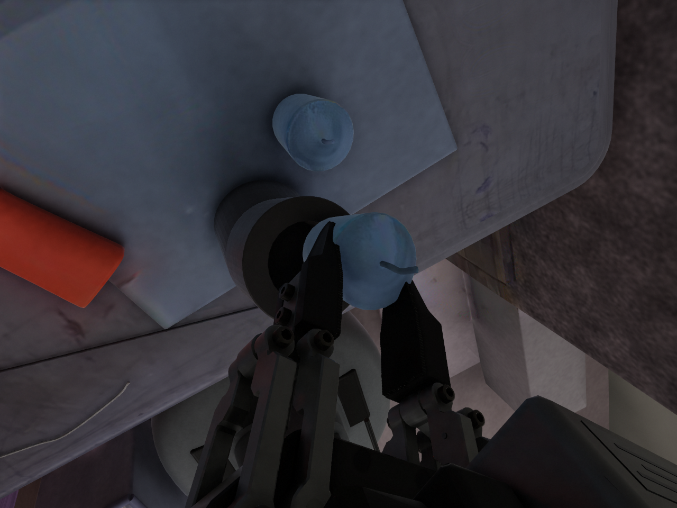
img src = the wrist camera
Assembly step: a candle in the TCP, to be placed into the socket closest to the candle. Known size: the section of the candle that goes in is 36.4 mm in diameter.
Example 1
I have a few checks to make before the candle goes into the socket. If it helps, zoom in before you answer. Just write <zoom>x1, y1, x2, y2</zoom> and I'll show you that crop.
<zoom>250, 130, 480, 360</zoom>
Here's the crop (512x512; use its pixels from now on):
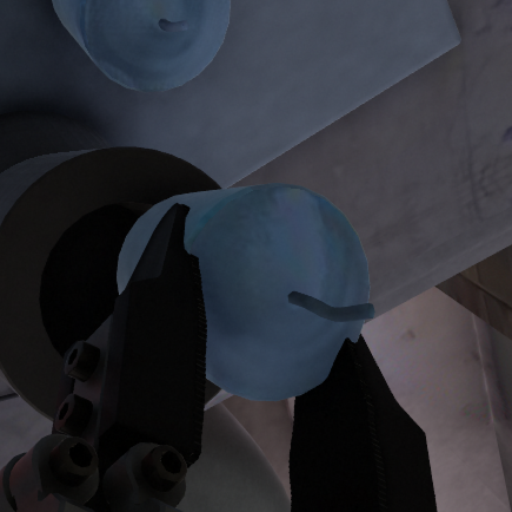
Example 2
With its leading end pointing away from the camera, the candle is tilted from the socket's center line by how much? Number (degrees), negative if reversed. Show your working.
Leading end at (189, 272)
50 mm back along its center line: (305, 299)
If it were straight, that would be at (304, 299)
The difference has a component of 0.8 px away from the camera
At about 5.33 px/mm, that's 0.8 / 5.33 = 0.2 mm
Its back end leans asin(0.2 / 50) = 0° that way
Final answer: 0
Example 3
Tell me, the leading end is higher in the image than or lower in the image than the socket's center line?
Higher
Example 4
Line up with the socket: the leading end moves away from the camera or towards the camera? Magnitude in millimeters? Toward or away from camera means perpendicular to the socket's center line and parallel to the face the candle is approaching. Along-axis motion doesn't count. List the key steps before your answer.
Leading end at (189, 272), socket at (129, 294)
Gap along the axis ≈ 3.7 mm
Pushed straight in, it lands at (183, 271)
Its miss has a component of 45.2 px away from the camera
Scale that way ≈ 4.41 px/mm
Offset = 45.2 / 4.41 = 10.2 mm
Final answer: 10.2 mm towards
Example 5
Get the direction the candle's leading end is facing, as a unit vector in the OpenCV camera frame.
[-0.39, -0.09, 0.92]
